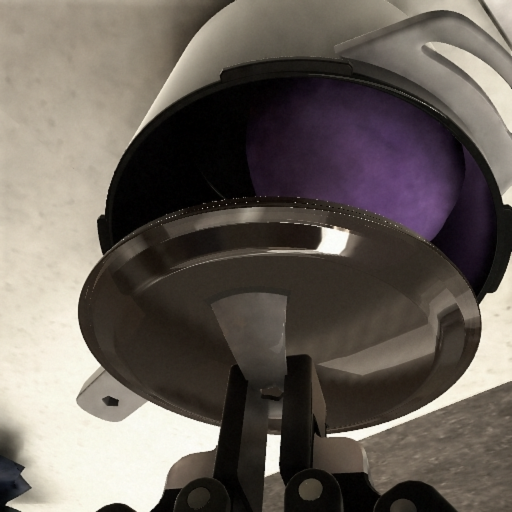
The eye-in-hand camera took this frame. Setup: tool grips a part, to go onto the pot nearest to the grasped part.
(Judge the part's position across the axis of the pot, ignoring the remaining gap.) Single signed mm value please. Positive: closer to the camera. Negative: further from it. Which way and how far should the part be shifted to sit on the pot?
18

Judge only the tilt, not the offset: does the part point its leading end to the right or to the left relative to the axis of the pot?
left

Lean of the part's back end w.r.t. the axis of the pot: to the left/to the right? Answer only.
right

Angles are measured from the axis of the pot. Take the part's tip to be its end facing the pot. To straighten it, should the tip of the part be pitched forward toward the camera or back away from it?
The tip should be pitched back away from the camera.

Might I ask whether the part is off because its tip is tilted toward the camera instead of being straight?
Yes
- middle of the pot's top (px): x=298, y=256
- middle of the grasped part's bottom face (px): x=276, y=332
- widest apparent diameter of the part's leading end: 384 px
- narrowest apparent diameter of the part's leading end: 226 px
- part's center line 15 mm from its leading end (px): x=274, y=377
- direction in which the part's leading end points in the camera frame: [0.06, -0.74, 0.67]
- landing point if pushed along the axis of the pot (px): x=279, y=298
